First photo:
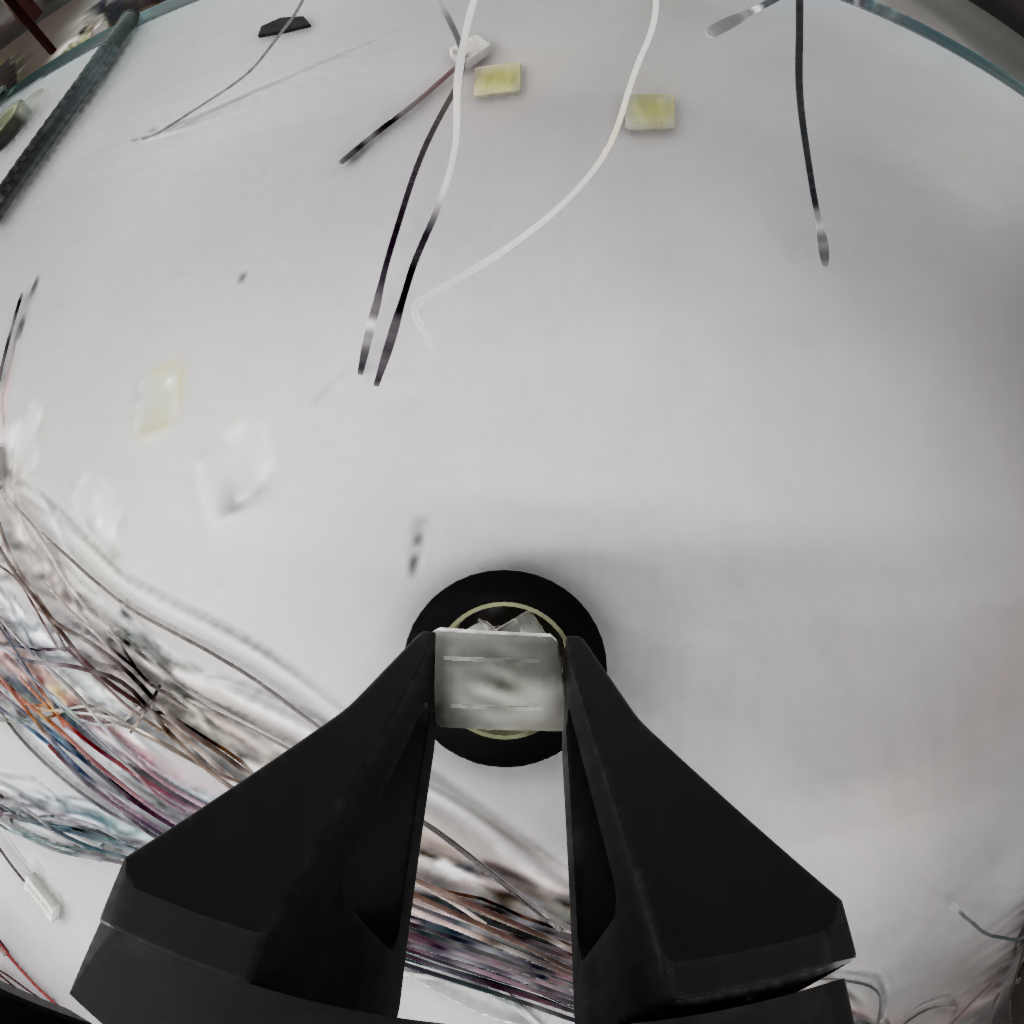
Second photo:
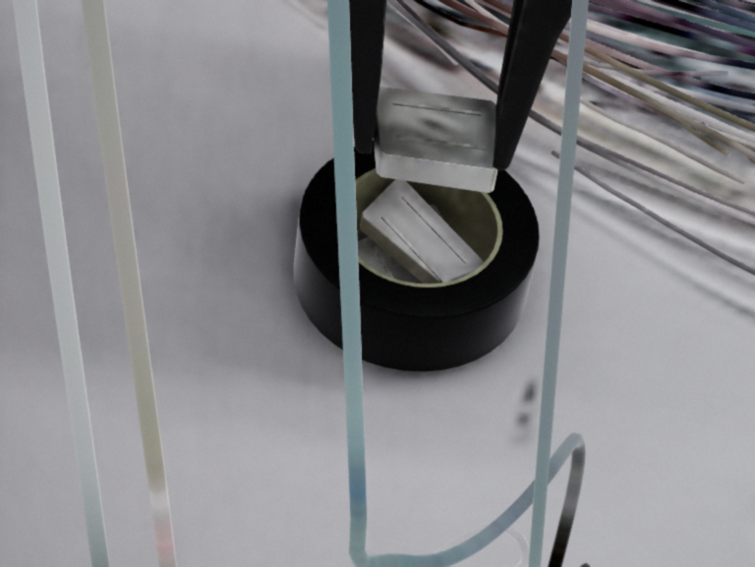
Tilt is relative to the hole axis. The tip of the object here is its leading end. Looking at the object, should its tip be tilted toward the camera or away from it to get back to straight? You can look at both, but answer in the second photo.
toward

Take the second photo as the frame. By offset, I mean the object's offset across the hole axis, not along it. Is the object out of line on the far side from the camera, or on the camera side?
On the camera side, 5.2 mm.
